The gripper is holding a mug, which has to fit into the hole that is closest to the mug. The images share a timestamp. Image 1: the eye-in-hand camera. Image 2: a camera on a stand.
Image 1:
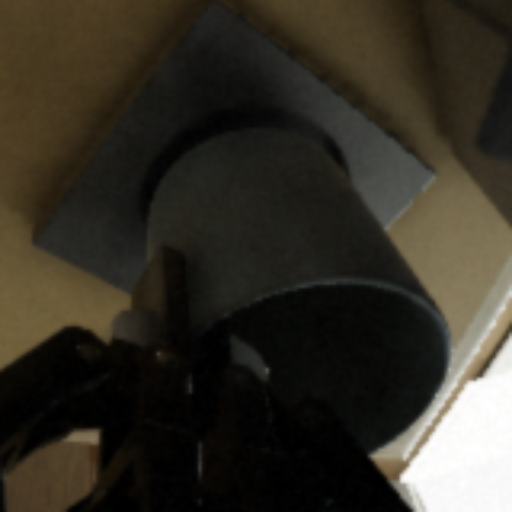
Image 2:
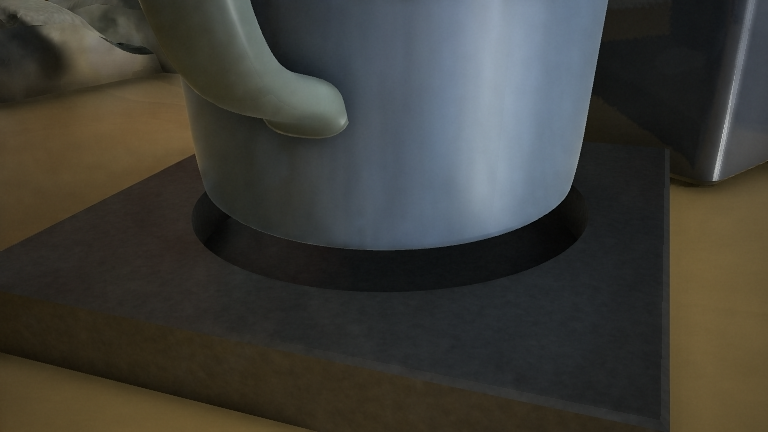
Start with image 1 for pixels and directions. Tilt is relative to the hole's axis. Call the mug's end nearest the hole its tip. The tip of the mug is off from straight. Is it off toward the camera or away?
toward
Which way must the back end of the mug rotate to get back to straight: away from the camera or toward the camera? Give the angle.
Toward the camera, 3°
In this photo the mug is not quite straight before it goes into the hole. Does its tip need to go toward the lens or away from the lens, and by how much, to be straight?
Away from the lens, 3°
